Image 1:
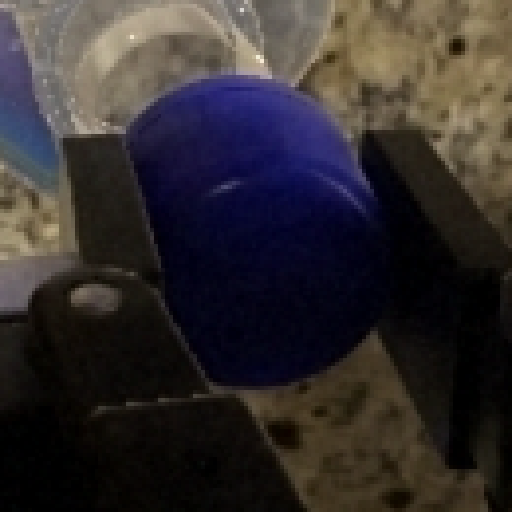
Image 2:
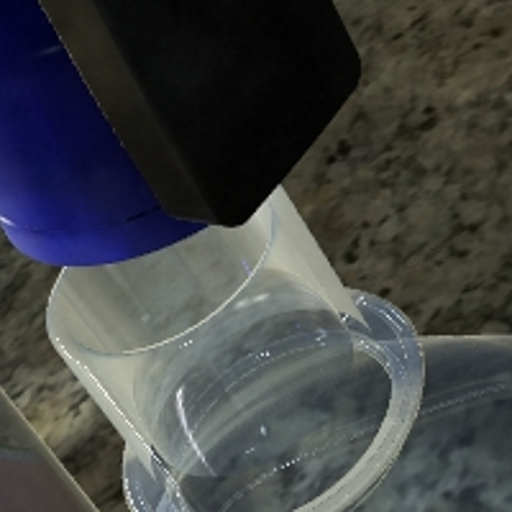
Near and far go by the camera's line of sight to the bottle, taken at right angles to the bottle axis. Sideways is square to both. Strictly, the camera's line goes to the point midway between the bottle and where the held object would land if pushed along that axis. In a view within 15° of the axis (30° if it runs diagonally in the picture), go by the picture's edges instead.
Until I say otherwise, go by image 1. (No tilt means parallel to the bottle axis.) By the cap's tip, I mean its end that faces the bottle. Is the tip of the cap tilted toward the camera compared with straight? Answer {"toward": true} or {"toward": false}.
{"toward": true}
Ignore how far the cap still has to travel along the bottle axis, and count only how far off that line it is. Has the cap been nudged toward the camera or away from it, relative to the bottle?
Away from it
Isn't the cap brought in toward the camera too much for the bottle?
No
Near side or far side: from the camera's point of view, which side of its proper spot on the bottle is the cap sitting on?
Far side
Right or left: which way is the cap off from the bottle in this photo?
It's off to the right.
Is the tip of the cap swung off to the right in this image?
Yes.
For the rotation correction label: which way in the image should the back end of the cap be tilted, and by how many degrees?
Right, 5°
